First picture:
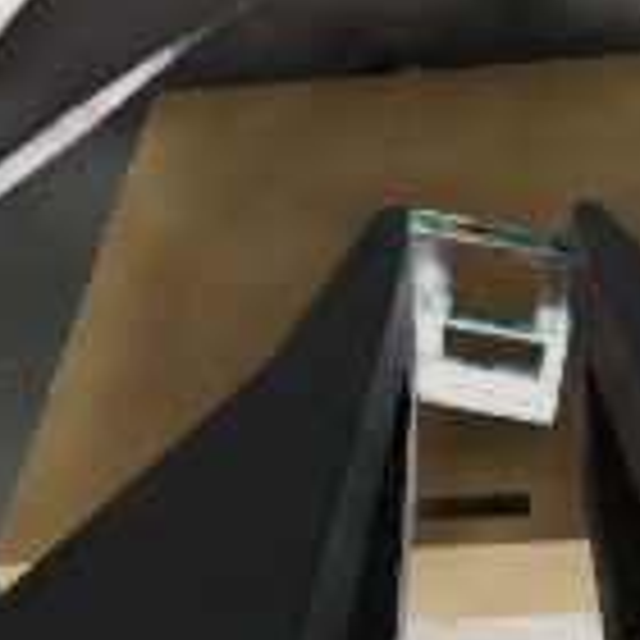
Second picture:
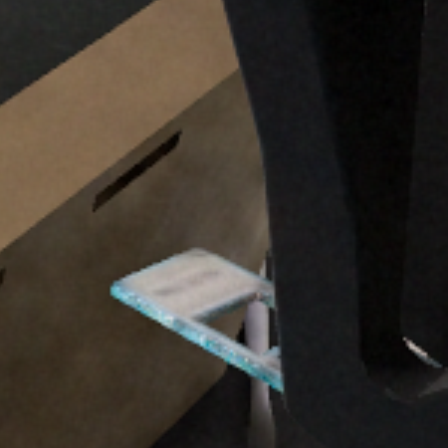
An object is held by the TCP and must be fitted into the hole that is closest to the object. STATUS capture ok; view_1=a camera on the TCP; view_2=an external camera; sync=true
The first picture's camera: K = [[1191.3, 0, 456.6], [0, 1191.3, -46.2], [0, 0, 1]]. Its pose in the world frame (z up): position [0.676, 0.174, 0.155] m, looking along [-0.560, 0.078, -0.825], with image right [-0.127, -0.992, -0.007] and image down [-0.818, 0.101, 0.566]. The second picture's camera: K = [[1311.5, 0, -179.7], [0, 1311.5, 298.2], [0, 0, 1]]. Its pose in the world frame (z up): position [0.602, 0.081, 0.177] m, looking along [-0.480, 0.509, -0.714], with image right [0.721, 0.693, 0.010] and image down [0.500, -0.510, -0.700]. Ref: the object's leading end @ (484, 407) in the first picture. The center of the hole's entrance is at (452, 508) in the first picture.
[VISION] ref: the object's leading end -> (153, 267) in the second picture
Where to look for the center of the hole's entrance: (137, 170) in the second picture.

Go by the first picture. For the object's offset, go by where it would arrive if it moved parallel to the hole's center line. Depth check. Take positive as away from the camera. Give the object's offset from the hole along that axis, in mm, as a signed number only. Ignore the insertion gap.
+6.9

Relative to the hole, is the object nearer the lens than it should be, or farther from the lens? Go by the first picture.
Farther

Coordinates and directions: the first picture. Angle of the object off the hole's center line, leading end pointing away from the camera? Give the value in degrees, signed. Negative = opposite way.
12

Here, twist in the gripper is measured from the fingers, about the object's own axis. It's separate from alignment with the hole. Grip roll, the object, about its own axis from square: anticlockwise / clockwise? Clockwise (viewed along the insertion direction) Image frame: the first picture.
Clockwise

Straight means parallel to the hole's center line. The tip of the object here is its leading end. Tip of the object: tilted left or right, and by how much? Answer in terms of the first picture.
Left by 6°

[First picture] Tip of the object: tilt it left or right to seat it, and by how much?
Right by 6°

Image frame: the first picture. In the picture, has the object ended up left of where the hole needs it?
No

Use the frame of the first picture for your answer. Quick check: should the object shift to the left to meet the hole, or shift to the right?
It should shift to the left.

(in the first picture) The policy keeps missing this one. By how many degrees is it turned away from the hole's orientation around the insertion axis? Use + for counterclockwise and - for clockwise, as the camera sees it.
-10°
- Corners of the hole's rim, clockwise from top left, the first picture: (377, 500), (529, 493), (530, 515), (375, 522)
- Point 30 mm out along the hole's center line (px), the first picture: (413, 340)
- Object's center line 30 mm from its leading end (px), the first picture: (496, 273)
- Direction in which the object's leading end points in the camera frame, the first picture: [-0.02, 0.70, 0.71]
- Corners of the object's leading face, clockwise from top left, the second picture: (107, 281), (198, 245), (196, 254), (105, 291)
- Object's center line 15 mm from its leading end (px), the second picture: (259, 325)
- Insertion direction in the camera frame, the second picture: [-0.72, -0.50, 0.48]
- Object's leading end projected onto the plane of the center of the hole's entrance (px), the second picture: (103, 239)
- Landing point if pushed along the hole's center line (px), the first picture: (491, 442)

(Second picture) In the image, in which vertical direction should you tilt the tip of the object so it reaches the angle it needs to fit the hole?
Up

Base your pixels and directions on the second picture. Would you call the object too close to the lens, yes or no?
No

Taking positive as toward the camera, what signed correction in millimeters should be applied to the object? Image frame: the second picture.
+2.1 mm

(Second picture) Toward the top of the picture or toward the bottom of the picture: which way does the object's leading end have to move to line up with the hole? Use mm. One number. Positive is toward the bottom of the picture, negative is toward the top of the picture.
-8.9

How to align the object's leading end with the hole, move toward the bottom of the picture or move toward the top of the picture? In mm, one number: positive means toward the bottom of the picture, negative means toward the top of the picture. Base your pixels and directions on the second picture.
-8.9
